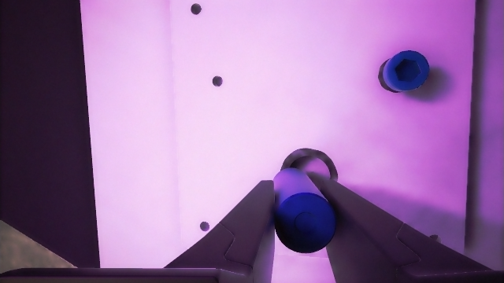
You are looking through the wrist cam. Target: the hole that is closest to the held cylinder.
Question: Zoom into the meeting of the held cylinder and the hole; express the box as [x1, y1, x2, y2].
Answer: [200, 123, 360, 283]
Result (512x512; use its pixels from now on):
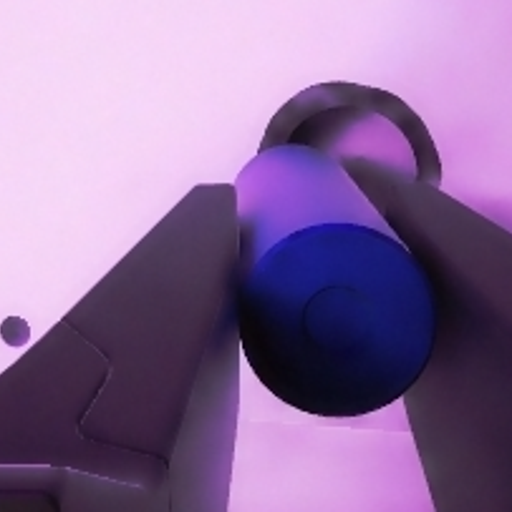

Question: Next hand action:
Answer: Swing the held cylinder's rear end 10° left and 4° down in the image, pivoting on its leading end. Shift the held cylinder 6.5 mm right and 4.2 mm up in the image. Then push it straight in.
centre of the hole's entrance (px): (347, 173)
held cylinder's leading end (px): (292, 206)
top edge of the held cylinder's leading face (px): (292, 143)
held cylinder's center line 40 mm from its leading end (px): (326, 292)
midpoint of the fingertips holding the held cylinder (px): (297, 232)
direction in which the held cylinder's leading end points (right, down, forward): [0.04, -0.05, 1.00]
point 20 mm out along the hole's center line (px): (335, 213)
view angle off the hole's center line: 13°
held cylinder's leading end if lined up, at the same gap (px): (346, 176)
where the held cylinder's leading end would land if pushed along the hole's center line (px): (293, 203)
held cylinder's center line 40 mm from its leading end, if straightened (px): (241, 317)
